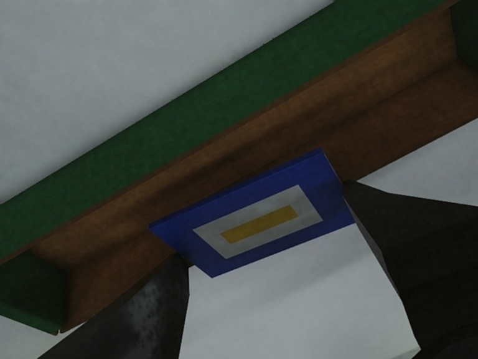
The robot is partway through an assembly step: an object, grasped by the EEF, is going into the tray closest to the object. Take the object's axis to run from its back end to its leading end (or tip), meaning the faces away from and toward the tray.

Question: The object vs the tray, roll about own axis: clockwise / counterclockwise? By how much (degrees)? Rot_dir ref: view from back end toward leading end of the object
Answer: 1.1 degrees counterclockwise
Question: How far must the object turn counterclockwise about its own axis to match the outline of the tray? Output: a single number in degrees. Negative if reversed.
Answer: -1.1
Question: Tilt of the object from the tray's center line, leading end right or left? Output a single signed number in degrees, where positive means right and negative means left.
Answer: 7.4
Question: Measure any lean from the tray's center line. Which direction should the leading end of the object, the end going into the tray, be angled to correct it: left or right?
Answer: left
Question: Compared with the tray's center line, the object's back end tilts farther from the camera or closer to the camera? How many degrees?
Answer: 0.0 degrees
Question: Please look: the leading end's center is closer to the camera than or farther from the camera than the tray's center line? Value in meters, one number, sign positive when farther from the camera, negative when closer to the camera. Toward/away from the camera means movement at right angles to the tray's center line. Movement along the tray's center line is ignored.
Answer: 0.0100
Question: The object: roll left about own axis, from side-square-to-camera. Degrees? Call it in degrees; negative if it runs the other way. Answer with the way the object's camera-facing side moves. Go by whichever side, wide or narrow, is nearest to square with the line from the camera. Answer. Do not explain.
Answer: 20.4
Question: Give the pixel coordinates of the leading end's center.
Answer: [257, 218]
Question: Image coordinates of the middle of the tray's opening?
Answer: [233, 193]
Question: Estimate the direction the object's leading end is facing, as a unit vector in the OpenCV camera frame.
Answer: [-0.11, -0.74, 0.67]
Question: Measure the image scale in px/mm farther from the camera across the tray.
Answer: 1.7
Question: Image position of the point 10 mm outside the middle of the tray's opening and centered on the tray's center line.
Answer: [239, 213]
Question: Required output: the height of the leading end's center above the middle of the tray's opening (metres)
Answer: 0.0078
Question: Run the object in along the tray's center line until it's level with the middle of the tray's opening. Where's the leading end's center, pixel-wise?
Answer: [252, 204]
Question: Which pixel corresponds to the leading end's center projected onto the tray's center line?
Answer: [238, 208]
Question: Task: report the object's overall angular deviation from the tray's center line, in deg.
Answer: 7.4
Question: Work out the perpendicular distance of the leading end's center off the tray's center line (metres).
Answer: 0.0116
